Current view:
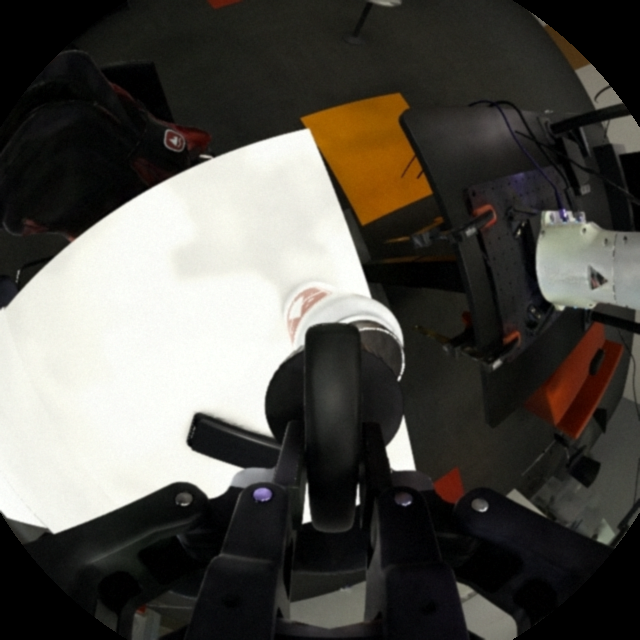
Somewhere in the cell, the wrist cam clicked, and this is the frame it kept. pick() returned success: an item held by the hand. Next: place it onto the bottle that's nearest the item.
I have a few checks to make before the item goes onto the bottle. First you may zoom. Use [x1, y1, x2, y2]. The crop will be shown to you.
[160, 270, 450, 560]
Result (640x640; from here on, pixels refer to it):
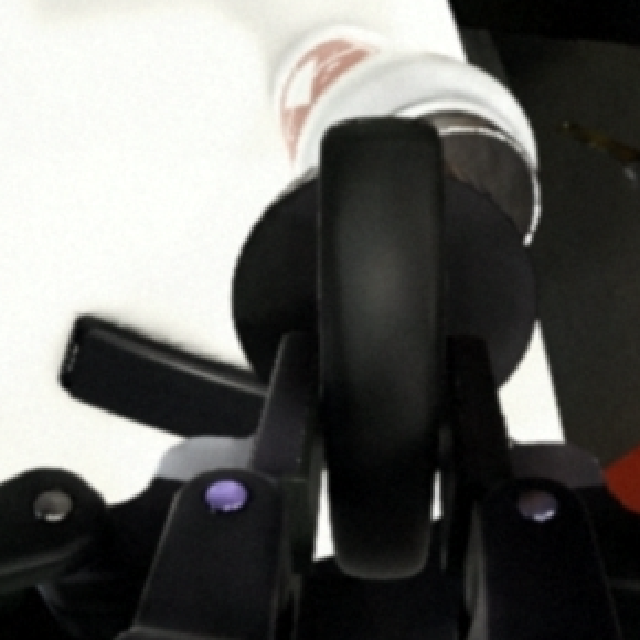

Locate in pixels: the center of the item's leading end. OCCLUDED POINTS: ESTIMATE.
(385, 276)

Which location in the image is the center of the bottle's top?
(459, 216)

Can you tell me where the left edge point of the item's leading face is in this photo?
(253, 273)

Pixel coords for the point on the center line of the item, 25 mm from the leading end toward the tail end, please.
(384, 322)

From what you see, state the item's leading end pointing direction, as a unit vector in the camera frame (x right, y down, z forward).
[0.06, -0.12, 0.99]

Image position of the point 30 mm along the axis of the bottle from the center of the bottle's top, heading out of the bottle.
(498, 259)

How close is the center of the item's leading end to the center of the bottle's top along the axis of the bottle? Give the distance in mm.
26.9 mm

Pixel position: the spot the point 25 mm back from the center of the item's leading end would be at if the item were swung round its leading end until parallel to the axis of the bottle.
(411, 329)

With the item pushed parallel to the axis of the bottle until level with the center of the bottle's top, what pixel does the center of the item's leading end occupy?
(364, 233)

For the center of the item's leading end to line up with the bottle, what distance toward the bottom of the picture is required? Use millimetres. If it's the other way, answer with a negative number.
-2.9

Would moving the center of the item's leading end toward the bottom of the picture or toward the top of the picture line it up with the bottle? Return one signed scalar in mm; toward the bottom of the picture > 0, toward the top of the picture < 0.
-2.9

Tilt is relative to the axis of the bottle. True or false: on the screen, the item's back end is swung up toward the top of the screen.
True

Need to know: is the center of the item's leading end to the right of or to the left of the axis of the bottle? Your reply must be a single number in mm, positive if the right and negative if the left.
-29.6

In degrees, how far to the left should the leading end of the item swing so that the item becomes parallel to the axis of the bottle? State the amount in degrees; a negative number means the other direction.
14

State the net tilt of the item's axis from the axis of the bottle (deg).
15
